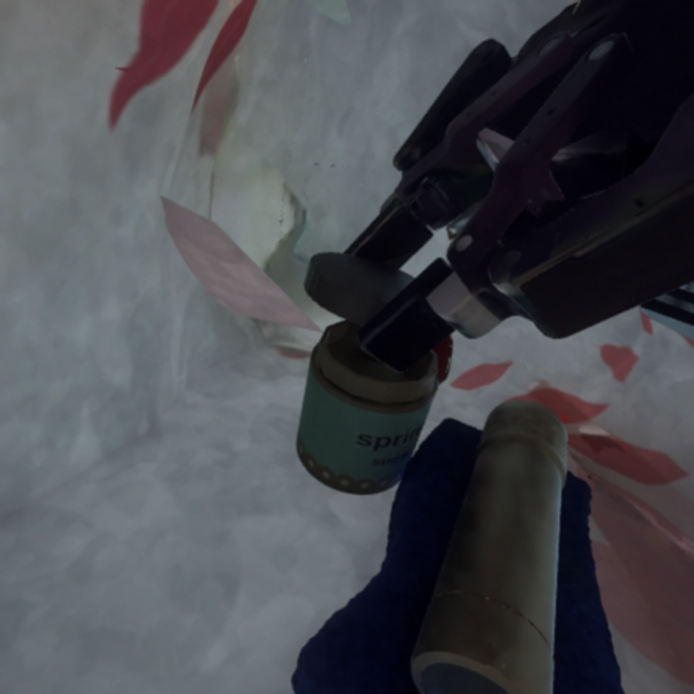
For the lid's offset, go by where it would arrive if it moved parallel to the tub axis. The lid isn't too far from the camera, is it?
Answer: Yes, it is.
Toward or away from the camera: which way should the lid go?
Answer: Toward the camera
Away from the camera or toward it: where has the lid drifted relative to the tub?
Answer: Away from it
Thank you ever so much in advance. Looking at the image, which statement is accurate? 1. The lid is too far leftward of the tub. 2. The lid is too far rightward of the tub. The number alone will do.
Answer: 1
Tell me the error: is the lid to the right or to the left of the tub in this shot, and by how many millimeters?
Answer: To the left, 9.0 millimeters
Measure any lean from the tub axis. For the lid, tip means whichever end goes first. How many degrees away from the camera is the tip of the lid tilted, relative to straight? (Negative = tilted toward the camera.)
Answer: -4.1°
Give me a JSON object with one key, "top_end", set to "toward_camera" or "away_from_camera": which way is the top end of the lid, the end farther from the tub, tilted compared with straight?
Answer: {"top_end": "away_from_camera"}
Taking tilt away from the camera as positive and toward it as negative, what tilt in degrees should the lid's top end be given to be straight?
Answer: -4.1°
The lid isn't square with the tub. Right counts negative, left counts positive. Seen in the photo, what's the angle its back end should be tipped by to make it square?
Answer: 5.1°
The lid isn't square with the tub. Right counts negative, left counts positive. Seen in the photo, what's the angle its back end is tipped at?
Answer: -5.1°
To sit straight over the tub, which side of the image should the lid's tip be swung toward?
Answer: Right
